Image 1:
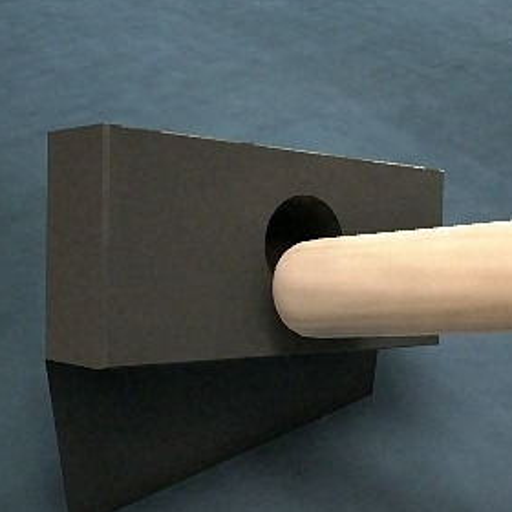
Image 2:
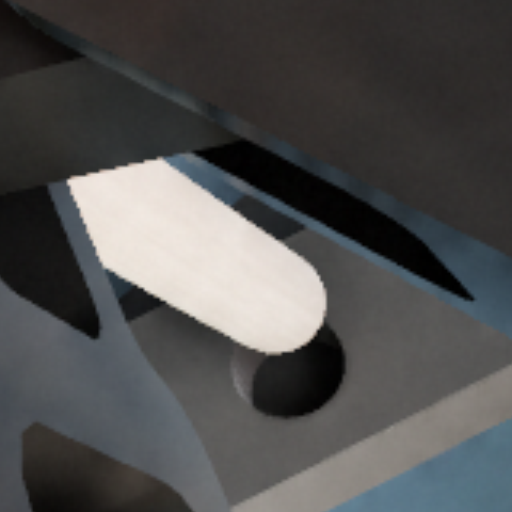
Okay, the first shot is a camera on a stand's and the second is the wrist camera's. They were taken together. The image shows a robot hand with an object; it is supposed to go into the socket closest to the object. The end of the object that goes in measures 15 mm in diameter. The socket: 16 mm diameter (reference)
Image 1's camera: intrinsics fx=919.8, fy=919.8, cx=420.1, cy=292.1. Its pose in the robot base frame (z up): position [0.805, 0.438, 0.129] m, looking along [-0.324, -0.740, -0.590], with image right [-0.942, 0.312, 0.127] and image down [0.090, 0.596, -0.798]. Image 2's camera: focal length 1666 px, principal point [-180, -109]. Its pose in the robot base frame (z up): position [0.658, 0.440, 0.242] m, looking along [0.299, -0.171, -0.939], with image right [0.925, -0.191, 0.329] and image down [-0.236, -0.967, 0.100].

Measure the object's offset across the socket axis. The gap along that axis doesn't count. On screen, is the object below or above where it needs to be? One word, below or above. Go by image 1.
below

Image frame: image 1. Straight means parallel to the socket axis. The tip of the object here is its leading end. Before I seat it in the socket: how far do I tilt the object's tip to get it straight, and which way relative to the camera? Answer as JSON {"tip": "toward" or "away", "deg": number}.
{"tip": "away", "deg": 9}

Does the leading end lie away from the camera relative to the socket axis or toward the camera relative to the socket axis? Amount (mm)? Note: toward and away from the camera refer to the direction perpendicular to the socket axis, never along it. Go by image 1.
Toward, 3 mm

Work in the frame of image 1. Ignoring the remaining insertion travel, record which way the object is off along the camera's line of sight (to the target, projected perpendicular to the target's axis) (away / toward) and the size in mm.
Toward, 3 mm

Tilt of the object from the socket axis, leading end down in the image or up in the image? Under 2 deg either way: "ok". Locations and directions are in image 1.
Down

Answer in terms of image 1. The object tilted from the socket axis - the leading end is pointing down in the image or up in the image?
Down
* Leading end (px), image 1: [298, 289]
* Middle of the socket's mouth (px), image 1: [305, 245]
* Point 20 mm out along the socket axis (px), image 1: [397, 246]
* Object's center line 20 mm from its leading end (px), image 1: [407, 283]
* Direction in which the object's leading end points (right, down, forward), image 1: [-0.84, 0.05, 0.54]
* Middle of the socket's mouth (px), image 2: [287, 362]
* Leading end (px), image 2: [280, 305]
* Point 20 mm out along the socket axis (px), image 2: [252, 307]
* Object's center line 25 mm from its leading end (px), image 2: [217, 260]
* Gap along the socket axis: 2 mm
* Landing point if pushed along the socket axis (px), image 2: [284, 312]
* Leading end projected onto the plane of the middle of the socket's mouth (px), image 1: [288, 289]

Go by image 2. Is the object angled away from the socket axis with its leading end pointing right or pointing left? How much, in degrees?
Right, 10 deg

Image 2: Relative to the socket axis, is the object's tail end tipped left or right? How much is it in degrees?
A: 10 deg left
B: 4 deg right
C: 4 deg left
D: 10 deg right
A
